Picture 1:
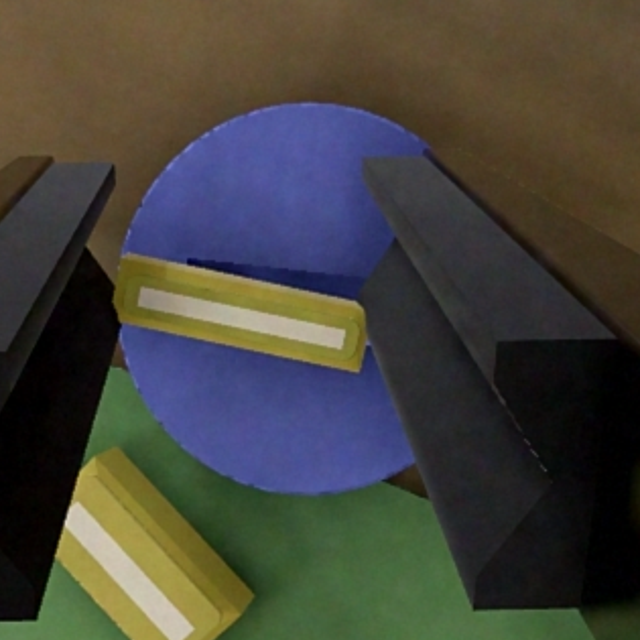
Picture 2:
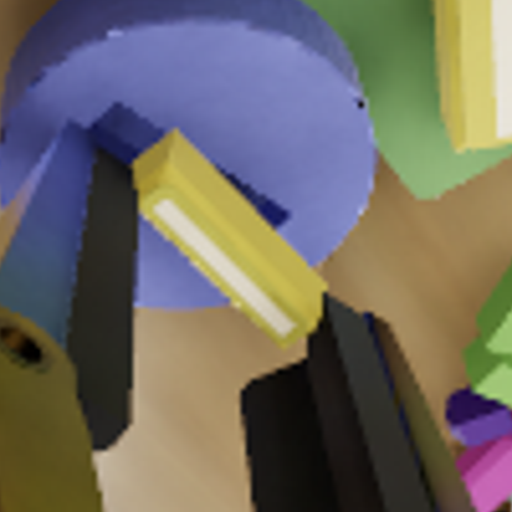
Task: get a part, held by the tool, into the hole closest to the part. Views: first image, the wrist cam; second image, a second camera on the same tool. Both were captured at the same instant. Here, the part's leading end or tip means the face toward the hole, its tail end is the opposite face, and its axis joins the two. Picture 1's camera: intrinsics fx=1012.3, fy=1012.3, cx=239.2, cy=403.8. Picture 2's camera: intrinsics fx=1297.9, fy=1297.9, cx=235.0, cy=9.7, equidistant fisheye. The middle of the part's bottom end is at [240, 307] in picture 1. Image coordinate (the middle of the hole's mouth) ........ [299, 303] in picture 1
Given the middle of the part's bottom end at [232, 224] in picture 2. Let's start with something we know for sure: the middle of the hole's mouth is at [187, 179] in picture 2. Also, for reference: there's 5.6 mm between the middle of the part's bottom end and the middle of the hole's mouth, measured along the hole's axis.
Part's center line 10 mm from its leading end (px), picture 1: [241, 316]
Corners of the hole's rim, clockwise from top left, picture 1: [187, 257], [425, 284], [416, 351], [180, 321]
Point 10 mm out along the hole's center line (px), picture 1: [286, 305]
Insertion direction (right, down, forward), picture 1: [0.23, -0.12, 0.97]
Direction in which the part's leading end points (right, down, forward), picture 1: [-0.02, -0.21, 0.98]
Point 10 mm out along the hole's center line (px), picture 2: [191, 227]
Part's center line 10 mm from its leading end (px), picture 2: [227, 262]
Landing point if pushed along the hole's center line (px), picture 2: [229, 197]
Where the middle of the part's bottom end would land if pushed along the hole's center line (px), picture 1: [249, 305]
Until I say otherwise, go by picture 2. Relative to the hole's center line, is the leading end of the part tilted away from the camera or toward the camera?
Away
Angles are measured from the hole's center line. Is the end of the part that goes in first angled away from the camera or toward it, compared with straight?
away
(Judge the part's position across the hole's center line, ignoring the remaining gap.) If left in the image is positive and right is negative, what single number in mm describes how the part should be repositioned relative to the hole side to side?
+5.6 mm
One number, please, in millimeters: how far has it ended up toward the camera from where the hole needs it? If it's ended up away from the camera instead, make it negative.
-4.2 mm
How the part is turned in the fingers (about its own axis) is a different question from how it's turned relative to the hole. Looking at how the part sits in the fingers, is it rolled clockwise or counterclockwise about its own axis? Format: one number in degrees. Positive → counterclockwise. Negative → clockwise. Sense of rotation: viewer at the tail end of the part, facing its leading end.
-13
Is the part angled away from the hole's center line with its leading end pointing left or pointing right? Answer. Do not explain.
Right
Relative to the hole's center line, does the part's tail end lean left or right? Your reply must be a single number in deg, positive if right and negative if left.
-8
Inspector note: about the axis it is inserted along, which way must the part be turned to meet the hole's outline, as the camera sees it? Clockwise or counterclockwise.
counterclockwise
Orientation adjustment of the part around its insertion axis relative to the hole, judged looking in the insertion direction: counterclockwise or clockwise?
counterclockwise
